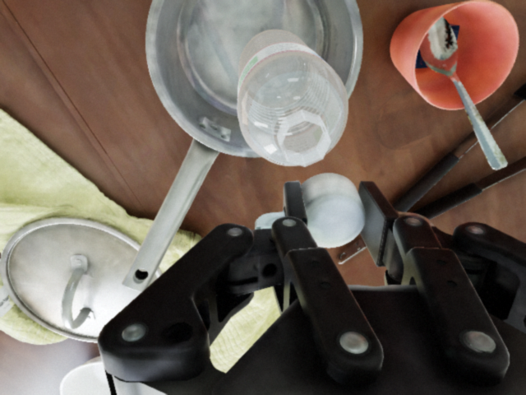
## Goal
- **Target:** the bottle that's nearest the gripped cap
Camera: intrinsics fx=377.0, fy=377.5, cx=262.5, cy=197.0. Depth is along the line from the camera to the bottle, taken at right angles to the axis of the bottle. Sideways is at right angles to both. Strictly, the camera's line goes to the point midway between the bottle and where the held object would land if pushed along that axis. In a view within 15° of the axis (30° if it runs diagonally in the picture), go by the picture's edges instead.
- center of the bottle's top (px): [305, 143]
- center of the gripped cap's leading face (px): [325, 201]
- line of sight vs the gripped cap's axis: 33°
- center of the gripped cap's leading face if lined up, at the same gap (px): [310, 157]
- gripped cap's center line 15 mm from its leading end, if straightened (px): [332, 219]
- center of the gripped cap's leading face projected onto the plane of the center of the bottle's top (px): [319, 184]

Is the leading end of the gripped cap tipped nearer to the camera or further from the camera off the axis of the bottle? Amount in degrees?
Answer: nearer, 1°

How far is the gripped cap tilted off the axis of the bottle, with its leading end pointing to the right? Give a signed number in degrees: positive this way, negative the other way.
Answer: 3

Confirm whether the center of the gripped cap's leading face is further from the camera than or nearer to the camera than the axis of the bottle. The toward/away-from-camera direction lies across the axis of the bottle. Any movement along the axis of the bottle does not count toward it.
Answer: further

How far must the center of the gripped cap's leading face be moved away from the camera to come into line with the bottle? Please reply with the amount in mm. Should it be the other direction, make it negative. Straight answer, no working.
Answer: -23.6
